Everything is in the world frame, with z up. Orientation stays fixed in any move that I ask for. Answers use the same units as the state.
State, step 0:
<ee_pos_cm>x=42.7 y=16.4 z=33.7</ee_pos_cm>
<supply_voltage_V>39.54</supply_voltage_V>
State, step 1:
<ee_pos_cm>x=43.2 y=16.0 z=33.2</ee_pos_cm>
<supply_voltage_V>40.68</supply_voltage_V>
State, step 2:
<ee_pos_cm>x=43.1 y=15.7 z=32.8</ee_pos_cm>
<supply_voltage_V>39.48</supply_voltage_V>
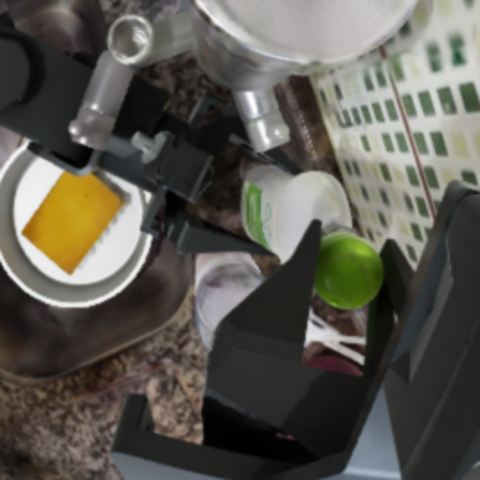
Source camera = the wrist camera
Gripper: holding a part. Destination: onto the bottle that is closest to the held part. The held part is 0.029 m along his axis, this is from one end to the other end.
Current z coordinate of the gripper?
32.8
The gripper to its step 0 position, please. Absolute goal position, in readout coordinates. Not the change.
x=42.7 y=16.4 z=33.7
